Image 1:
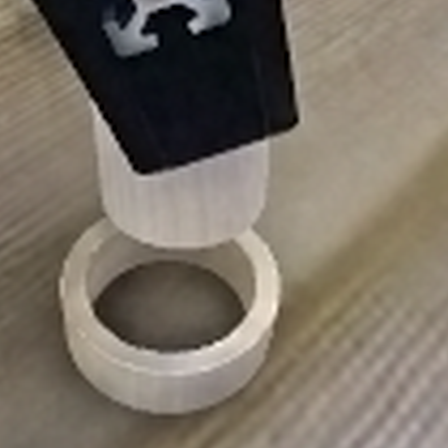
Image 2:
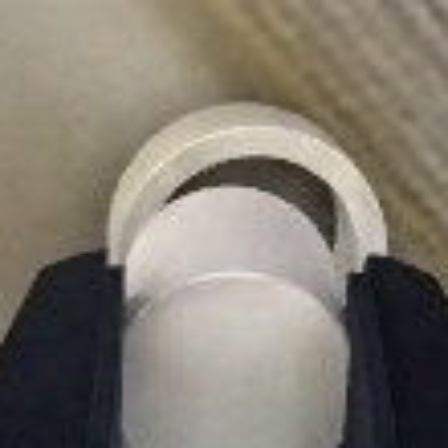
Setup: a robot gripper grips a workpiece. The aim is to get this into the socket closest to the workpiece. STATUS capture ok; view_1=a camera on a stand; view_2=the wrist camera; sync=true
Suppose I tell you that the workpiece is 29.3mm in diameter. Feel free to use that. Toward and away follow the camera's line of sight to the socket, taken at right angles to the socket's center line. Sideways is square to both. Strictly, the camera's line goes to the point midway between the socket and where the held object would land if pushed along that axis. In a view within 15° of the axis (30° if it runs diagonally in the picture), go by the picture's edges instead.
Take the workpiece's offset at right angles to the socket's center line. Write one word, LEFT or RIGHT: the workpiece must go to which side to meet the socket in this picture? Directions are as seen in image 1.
LEFT
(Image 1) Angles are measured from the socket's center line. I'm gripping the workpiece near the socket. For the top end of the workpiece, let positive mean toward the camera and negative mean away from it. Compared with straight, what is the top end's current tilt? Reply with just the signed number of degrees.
-7
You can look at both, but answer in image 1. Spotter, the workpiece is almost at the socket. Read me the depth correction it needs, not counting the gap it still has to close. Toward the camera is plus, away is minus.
+6.1 mm
